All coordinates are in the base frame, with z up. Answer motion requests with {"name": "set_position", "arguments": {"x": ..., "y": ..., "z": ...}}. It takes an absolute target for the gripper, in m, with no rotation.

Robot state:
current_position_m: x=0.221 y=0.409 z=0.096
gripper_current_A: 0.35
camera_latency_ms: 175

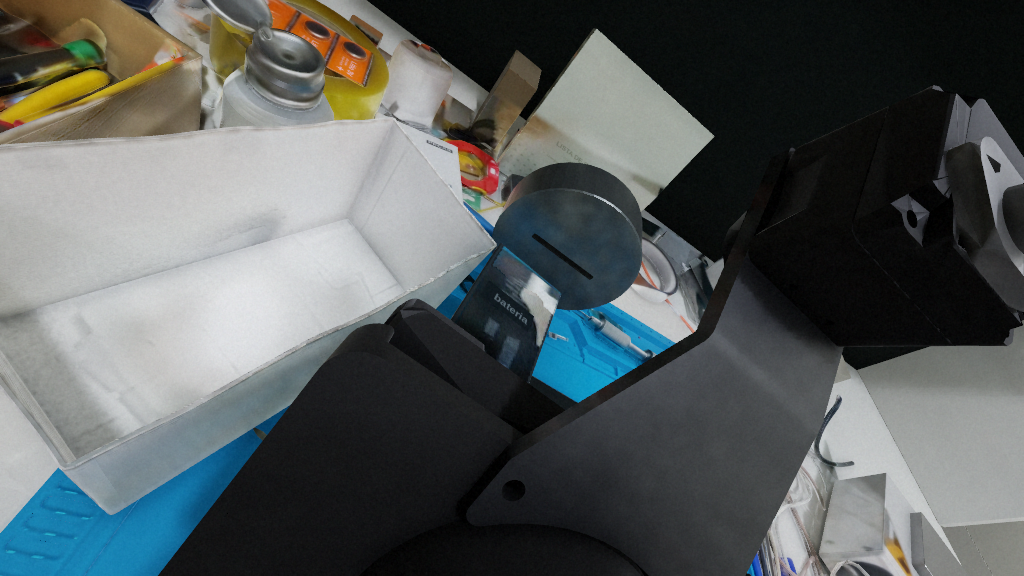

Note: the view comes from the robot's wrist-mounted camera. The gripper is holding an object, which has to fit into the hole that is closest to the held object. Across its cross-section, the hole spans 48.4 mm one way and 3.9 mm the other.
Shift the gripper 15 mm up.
{"name": "set_position", "arguments": {"x": 0.221, "y": 0.409, "z": 0.111}}
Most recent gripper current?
0.35 A
